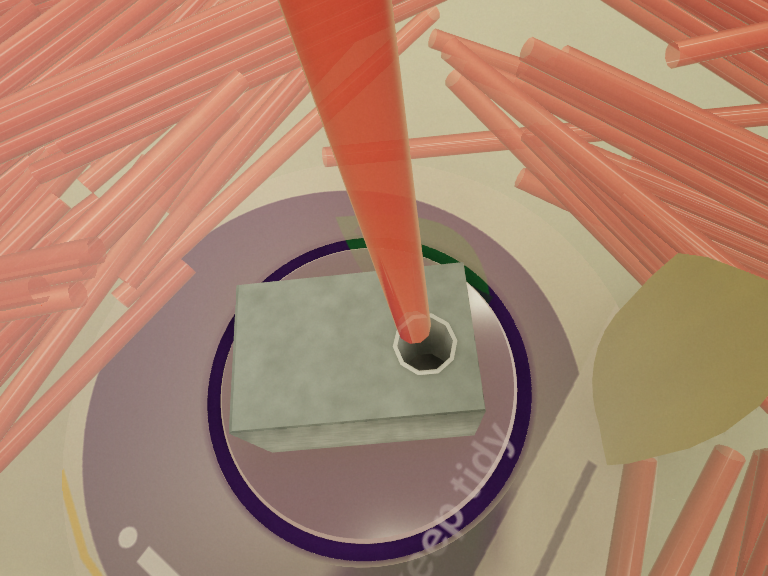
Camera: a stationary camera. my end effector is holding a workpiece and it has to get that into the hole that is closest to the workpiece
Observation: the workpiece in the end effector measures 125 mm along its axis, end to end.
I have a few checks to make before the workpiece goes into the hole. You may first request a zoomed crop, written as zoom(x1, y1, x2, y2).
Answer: zoom(320, 220, 500, 400)
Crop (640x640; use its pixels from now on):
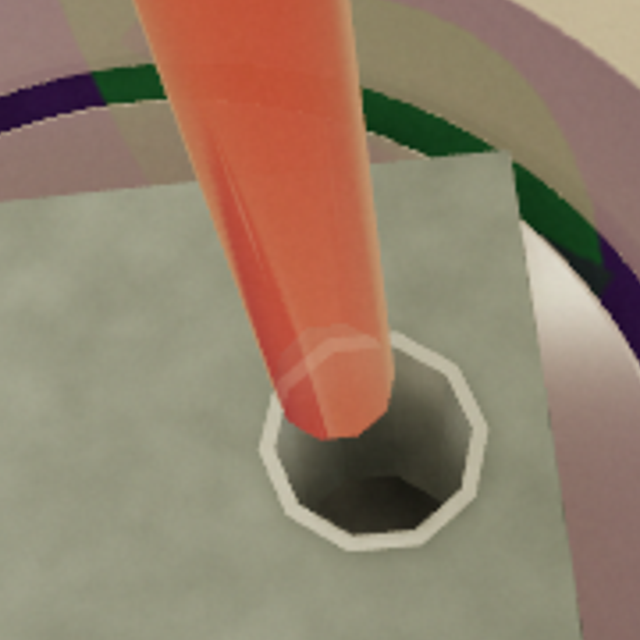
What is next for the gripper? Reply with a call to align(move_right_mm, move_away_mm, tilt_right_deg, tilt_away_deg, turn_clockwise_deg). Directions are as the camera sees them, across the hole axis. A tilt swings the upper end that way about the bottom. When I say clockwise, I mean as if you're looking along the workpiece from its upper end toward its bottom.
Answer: align(1.7, -0.3, 2, 5, 0)
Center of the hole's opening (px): (373, 439)
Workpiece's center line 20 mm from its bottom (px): (298, 234)
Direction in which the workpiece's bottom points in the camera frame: [0.12, 0.33, 0.94]
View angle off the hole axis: 18°
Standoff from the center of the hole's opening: 8 mm
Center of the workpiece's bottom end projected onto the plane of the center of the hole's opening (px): (338, 435)
